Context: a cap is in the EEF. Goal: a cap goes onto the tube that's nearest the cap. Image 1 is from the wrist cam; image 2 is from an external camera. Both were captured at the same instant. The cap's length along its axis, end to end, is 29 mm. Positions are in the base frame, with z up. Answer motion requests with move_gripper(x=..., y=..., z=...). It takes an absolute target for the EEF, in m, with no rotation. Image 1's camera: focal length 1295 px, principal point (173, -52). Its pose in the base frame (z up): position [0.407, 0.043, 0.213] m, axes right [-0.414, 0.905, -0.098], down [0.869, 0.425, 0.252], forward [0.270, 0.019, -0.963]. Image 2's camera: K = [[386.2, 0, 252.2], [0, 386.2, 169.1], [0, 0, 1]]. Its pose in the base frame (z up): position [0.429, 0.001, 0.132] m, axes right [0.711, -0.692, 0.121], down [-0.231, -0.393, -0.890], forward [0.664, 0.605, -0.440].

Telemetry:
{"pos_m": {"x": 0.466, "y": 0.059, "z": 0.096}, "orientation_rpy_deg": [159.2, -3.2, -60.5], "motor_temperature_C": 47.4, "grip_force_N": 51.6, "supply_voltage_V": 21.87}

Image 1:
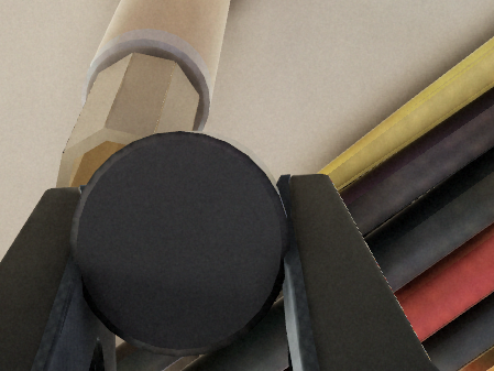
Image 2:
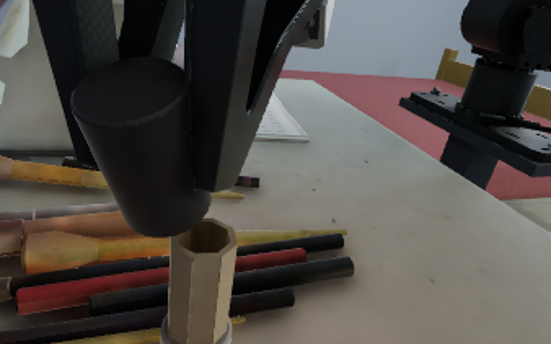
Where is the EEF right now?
{"x": 0.466, "y": 0.059, "z": 0.096}
